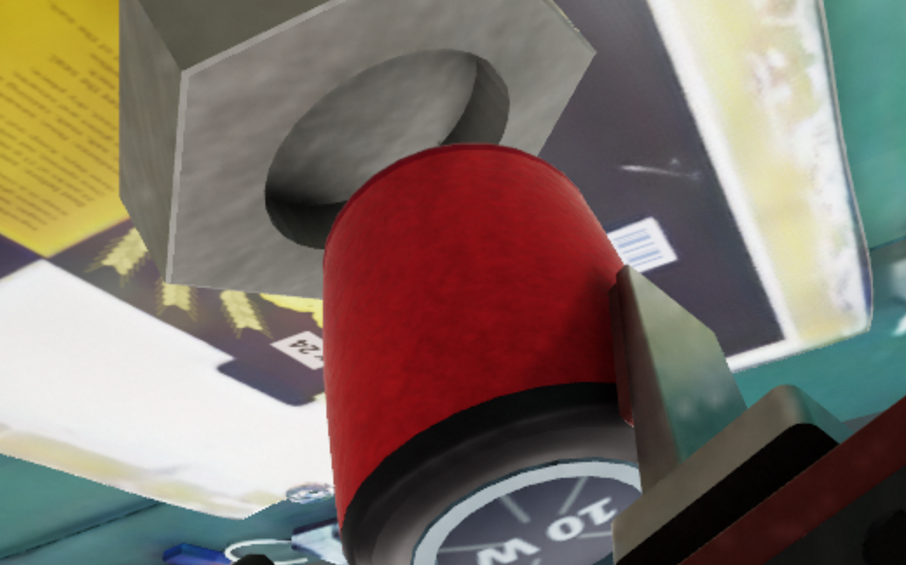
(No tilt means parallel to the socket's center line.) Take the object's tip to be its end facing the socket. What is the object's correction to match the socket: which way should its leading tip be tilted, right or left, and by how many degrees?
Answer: Left, 11 degrees
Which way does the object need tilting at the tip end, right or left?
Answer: Left
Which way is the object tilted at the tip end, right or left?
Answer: Right
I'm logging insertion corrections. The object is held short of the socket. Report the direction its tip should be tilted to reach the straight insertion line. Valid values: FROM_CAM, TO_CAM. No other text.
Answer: TO_CAM
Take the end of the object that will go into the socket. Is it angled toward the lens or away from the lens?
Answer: Away from the lens
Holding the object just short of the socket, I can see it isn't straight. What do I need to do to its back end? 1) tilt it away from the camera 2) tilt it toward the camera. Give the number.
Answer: 1
